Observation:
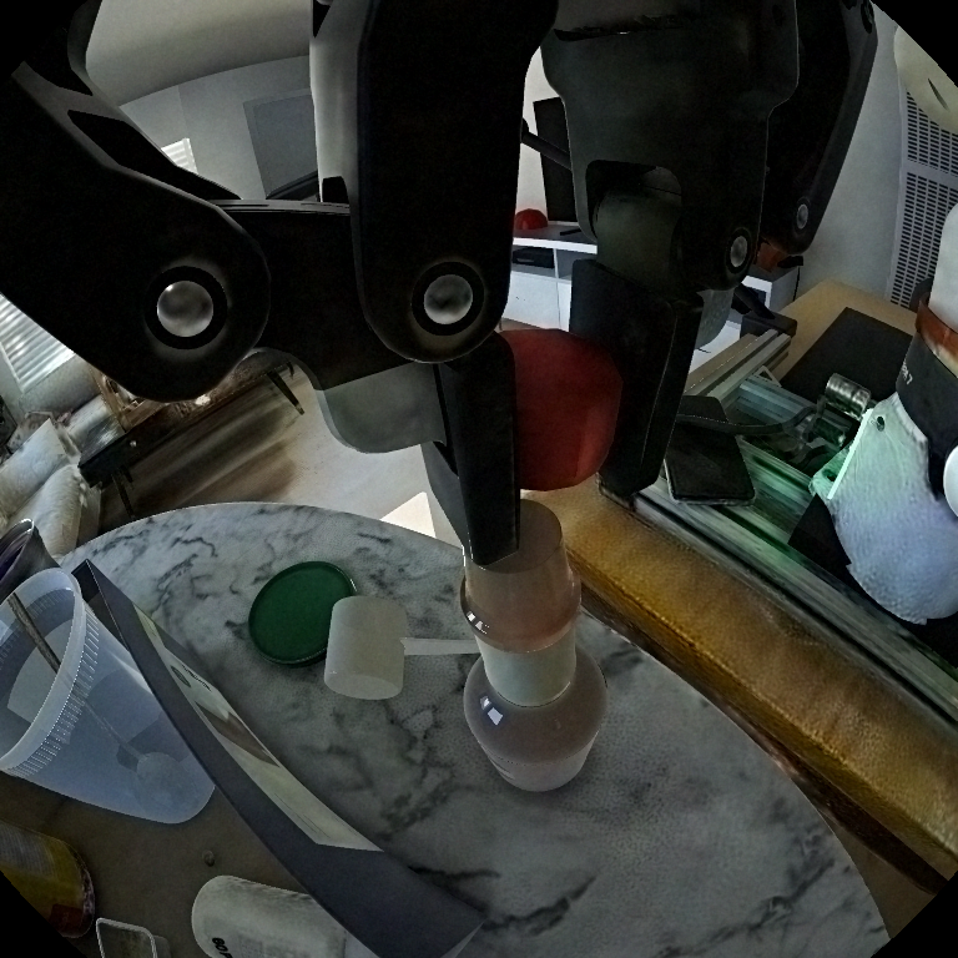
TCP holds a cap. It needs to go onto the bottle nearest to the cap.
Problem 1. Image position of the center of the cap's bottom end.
(537, 437)
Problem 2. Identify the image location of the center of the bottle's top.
(511, 532)
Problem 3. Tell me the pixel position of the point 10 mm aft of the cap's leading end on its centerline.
(538, 388)
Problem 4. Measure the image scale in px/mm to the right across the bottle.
5.6
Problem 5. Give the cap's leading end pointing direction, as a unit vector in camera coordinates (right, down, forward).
[0.07, 0.69, 0.72]
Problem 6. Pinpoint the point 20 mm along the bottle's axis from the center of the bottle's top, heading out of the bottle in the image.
(498, 443)
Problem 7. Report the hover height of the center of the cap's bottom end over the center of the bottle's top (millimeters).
15
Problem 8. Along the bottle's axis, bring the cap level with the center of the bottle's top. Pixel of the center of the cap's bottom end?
(542, 500)
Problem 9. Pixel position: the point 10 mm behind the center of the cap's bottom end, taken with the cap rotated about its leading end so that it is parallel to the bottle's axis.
(532, 385)
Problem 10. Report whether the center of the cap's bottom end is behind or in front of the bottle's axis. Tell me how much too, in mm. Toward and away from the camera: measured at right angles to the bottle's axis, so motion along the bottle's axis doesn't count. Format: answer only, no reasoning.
7 mm behind
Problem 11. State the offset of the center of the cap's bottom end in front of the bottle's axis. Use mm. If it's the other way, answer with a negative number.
-7
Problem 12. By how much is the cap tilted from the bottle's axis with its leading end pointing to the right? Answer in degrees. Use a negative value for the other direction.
-4.6
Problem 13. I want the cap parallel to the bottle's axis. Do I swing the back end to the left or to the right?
left
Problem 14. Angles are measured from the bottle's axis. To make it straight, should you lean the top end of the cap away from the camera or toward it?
away
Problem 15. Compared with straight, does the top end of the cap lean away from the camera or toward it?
toward
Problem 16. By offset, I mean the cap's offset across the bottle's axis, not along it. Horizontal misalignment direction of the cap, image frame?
right
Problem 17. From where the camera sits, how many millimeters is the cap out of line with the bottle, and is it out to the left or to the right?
6 mm, to the right
